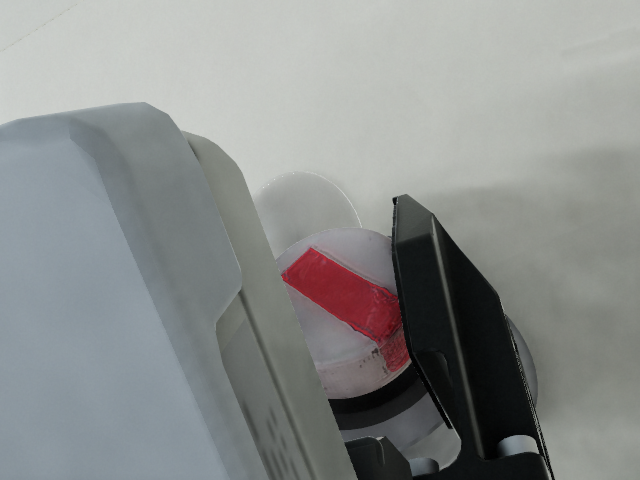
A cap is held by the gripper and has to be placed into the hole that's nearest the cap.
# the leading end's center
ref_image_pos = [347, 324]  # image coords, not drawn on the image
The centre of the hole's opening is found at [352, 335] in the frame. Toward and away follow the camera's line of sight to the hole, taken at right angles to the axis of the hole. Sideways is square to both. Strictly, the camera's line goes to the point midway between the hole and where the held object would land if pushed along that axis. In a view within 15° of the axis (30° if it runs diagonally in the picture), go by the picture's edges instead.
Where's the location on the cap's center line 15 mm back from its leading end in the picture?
[329, 288]
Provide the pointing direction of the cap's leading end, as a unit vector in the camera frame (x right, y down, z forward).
[0.31, 0.63, 0.71]
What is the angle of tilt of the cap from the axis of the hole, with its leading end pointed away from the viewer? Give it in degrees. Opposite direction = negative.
-1
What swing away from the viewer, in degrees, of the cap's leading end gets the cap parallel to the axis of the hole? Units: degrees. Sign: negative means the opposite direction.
1
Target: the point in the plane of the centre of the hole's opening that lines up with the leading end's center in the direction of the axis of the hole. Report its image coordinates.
[356, 341]
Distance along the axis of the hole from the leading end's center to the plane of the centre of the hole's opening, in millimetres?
7.7 mm
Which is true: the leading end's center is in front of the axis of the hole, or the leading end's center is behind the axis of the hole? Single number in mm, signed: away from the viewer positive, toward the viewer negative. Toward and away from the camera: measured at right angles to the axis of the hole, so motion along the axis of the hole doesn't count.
-2.0
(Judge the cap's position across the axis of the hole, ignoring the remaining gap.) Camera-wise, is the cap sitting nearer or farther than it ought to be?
nearer
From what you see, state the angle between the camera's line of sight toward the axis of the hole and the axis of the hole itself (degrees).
35°
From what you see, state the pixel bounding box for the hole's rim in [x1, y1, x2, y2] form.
[273, 267, 436, 413]
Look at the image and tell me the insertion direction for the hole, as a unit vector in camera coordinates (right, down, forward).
[0.30, 0.62, 0.72]
